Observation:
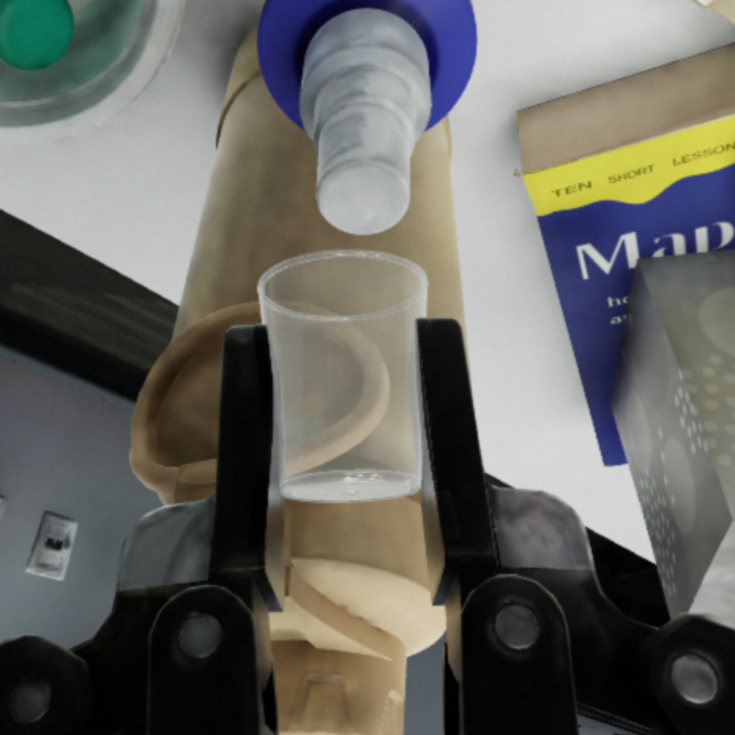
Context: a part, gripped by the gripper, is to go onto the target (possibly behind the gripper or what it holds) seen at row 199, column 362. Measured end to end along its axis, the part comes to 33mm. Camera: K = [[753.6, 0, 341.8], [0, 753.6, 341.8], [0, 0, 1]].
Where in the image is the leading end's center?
(342, 286)

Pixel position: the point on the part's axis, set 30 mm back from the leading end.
(349, 471)

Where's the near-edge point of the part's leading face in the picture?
(345, 248)

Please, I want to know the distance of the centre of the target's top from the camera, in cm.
14.1 cm

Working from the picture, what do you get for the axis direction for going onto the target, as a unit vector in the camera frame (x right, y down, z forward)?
[0.03, -0.76, 0.65]

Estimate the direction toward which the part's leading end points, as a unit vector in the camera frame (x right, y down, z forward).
[-0.03, -0.94, 0.33]

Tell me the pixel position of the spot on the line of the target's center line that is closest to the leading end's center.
(360, 291)

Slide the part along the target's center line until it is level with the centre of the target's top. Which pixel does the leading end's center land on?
(346, 195)

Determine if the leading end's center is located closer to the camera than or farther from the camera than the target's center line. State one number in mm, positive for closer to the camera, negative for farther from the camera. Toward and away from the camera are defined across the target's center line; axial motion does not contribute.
0.9

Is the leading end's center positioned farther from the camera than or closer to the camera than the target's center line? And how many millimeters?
closer, 0.9 mm

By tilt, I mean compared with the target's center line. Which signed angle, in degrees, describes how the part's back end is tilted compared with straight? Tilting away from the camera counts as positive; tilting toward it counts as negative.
+22°

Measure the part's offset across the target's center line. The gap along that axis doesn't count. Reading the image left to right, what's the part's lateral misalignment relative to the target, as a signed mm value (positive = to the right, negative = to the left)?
-3.0 mm

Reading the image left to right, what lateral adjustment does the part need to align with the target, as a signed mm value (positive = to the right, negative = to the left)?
+3.0 mm

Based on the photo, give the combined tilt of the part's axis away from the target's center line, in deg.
22°
